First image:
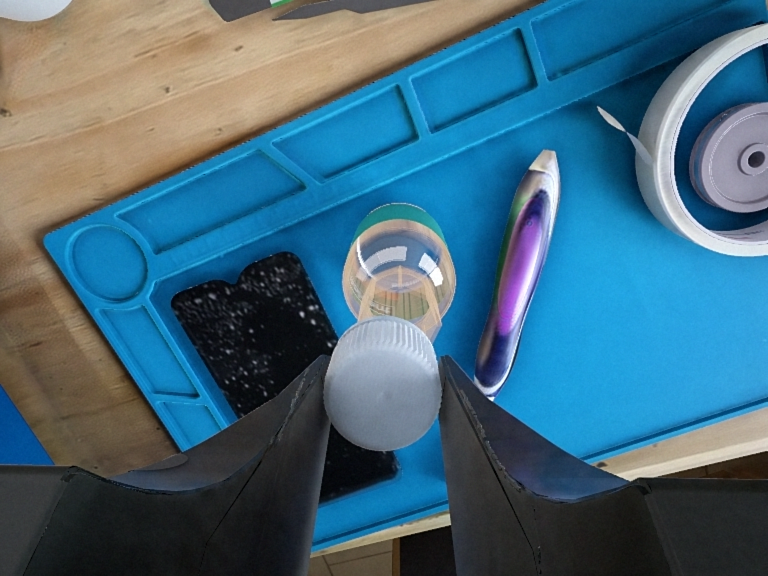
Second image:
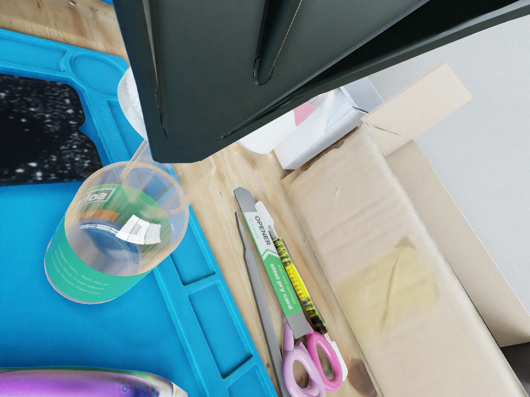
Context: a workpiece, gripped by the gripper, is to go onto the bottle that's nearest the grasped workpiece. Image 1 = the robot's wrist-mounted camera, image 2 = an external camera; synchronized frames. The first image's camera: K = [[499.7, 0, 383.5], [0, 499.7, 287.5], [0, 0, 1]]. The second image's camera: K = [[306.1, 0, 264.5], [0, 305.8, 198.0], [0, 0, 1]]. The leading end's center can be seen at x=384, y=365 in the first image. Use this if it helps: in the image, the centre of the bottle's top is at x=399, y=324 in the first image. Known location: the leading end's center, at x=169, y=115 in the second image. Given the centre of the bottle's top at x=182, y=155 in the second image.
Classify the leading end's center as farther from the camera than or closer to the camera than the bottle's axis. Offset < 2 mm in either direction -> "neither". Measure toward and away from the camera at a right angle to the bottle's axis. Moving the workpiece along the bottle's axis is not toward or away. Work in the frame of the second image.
neither
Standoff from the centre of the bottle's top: 9.8 mm

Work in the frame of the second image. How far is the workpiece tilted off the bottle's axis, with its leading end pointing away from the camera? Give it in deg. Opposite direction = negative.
-3
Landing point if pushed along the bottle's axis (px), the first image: x=384, y=350
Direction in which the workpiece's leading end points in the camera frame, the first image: [0.03, -0.23, 0.97]
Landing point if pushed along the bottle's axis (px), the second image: x=155, y=135
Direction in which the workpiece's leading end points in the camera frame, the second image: [-0.72, 0.47, 0.52]

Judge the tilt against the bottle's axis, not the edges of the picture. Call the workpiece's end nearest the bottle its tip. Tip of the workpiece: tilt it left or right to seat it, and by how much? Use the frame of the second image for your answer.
Right by 6°

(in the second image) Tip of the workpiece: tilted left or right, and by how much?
Left by 6°
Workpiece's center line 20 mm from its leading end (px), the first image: x=382, y=394
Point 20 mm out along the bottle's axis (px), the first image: x=399, y=353

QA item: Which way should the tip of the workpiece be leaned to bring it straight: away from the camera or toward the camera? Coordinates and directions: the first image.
The tip should be leaned 6° toward the camera.

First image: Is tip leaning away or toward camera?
away
